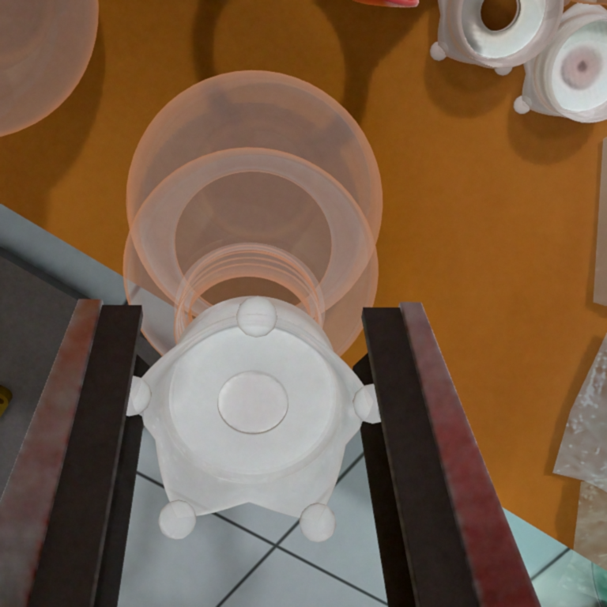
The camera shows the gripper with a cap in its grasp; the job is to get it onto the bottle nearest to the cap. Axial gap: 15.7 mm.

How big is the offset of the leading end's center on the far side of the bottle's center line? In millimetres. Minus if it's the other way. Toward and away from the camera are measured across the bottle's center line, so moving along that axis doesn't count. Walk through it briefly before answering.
Leading end at [254, 375], bottle at [247, 335]
Gap along the axis ≈ 15.7 mm
Pushed straight on, it lands at [255, 342]
Its miss has a component of 6.6 px away from the camera
Scale that way ≈ 3.46 px/mm
Offset = 6.6 / 3.46 = 1.9 mm
Final answer: 1.9

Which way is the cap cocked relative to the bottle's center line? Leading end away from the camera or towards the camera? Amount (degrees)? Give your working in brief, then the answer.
If it were straight, the cap would be seen about 32° from end-on
It's seen about 23° from end-on
Its tail end leans 32 - 23 = 9° towards the camera, so its leading end points away from the camera
Final answer: 9° away

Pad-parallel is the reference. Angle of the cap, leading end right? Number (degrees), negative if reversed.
2

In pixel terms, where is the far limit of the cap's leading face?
[250, 449]

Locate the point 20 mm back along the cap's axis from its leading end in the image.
[252, 414]

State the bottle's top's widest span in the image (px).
146

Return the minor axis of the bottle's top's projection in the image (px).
125

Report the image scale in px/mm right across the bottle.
4.0

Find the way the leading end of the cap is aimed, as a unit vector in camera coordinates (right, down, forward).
[-0.05, -0.30, 0.95]

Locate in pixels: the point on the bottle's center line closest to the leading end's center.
[245, 367]
